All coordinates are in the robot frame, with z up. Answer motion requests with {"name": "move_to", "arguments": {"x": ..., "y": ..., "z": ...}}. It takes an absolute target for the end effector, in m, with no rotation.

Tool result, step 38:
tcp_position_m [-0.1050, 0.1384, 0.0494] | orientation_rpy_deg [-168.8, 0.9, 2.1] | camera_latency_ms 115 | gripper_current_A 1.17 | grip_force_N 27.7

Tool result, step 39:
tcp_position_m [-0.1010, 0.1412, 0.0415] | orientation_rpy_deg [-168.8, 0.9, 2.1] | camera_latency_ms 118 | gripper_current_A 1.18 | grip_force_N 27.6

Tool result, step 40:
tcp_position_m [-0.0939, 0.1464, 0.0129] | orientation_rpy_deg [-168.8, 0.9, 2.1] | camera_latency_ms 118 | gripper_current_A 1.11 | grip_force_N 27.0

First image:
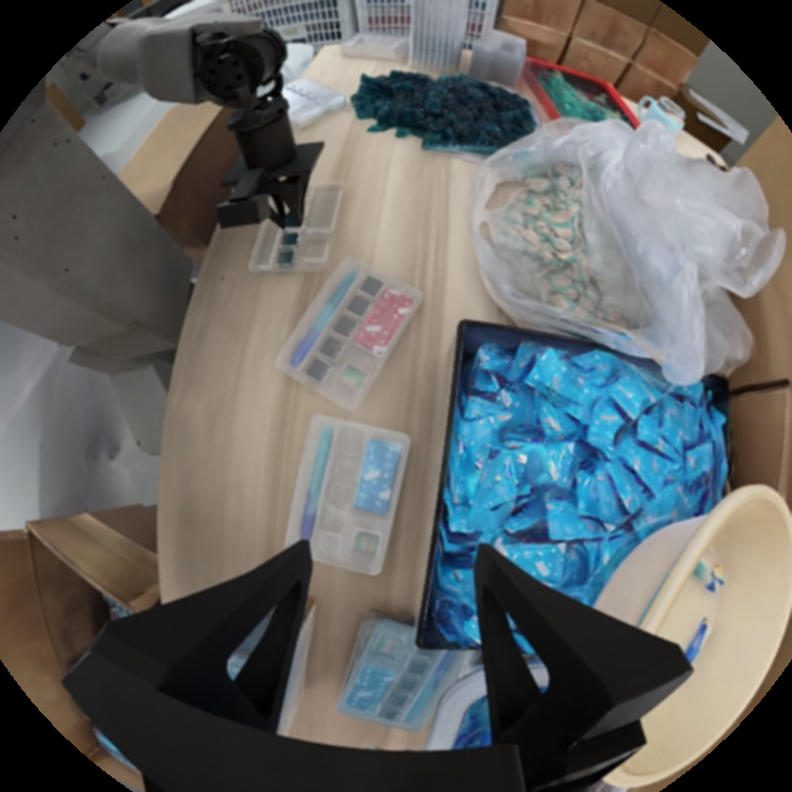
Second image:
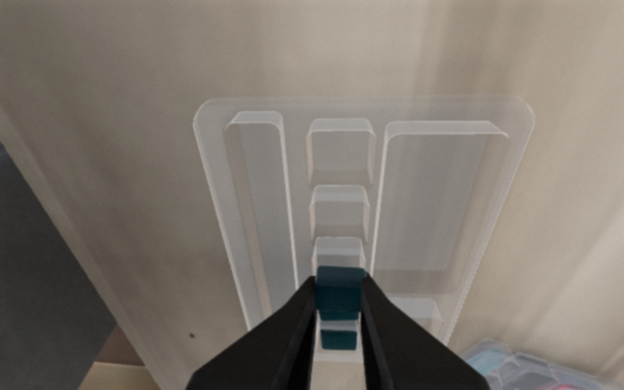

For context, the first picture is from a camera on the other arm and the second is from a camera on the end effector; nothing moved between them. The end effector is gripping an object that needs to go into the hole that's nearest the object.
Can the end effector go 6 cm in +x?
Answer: {"name": "move_to", "arguments": {"x": -0.0339, "y": 0.1464, "z": 0.0129}}
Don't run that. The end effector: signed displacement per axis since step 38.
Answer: [0.0111, 0.0080, -0.0365]
